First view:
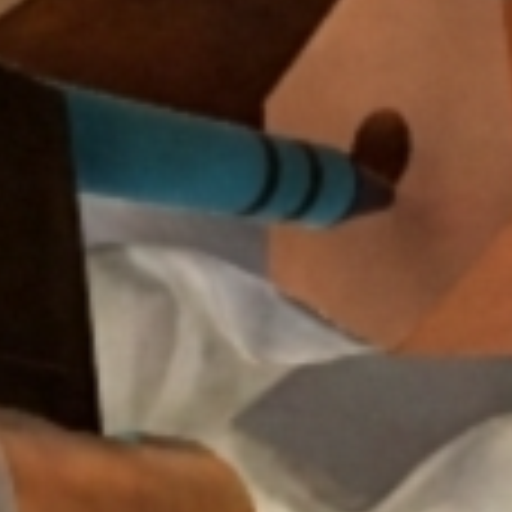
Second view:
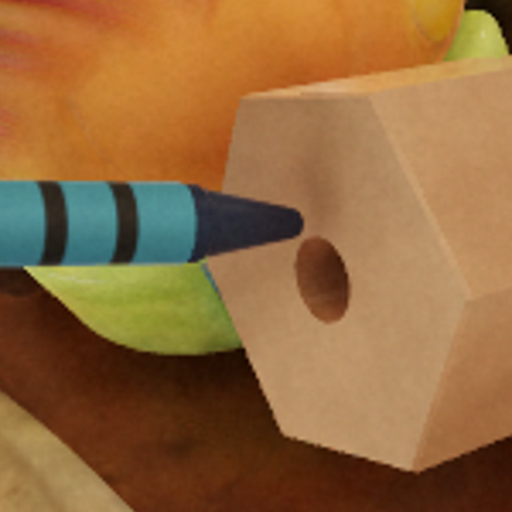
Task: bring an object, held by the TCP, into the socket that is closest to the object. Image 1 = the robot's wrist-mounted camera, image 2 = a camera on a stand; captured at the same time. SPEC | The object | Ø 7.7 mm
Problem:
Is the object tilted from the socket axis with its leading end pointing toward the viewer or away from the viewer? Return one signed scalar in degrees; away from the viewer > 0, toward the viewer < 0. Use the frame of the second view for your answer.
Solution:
-9
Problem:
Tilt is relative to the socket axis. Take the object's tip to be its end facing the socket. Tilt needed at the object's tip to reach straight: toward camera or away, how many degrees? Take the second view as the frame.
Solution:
Away, 9°
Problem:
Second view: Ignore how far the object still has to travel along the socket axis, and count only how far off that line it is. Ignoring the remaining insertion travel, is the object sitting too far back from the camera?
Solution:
No.
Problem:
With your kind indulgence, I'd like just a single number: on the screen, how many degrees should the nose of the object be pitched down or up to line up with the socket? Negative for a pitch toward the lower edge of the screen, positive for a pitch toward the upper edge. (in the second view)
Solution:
+12°
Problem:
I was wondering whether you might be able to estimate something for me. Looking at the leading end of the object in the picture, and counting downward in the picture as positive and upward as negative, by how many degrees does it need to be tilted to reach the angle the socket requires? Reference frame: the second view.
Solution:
-12°
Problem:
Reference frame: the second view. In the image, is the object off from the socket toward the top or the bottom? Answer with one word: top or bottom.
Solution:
top
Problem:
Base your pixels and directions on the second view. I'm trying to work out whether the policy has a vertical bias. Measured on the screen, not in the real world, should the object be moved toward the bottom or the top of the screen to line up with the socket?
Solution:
Bottom
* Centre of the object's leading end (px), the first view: (386,197)
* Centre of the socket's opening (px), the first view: (380,150)
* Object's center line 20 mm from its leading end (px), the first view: (273,178)
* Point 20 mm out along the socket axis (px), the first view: (230,129)
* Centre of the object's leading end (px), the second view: (300,223)
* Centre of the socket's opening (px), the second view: (322,280)
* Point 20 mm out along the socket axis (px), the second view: (151,326)
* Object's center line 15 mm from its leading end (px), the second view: (155,223)
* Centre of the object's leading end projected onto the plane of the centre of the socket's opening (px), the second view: (318,219)
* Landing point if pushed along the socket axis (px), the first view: (401,198)
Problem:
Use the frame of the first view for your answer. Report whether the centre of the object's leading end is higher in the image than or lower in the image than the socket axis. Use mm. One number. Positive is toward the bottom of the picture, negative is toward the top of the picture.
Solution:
5
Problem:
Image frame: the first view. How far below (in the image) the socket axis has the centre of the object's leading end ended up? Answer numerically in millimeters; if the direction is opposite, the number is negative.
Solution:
5
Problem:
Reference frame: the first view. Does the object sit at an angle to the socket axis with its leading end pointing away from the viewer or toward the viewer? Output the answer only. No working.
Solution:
Away
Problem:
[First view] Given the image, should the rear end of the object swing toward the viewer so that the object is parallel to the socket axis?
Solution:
No
